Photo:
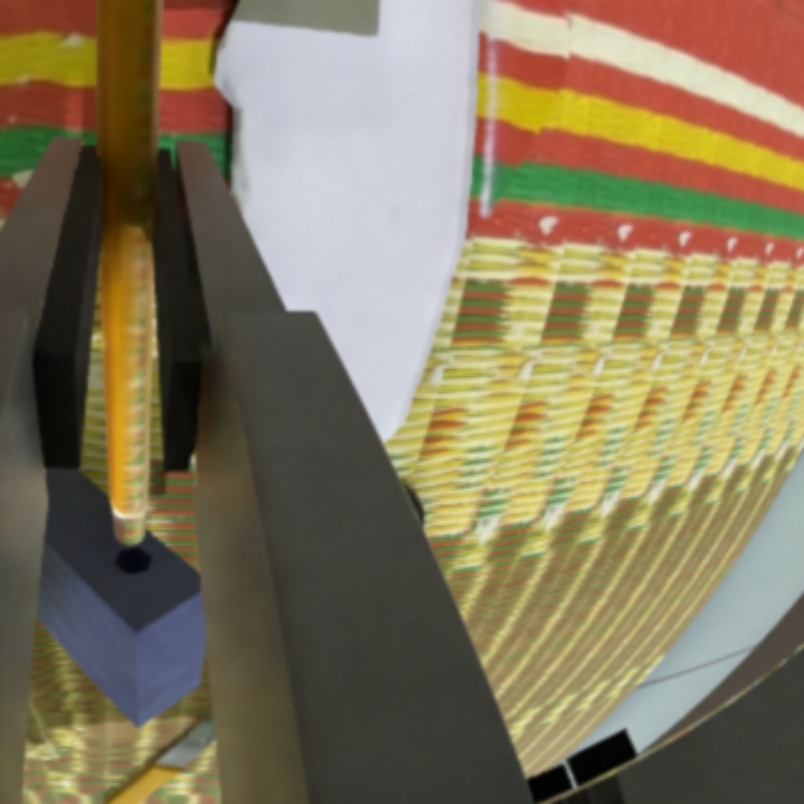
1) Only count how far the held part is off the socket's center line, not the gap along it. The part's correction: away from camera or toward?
Away from the camera.
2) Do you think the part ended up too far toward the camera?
Yes
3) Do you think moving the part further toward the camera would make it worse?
Yes
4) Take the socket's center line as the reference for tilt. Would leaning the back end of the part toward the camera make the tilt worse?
Yes
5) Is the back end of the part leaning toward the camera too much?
Yes
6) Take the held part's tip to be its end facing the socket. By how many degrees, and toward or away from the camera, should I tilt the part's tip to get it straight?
12 degrees, toward the camera.
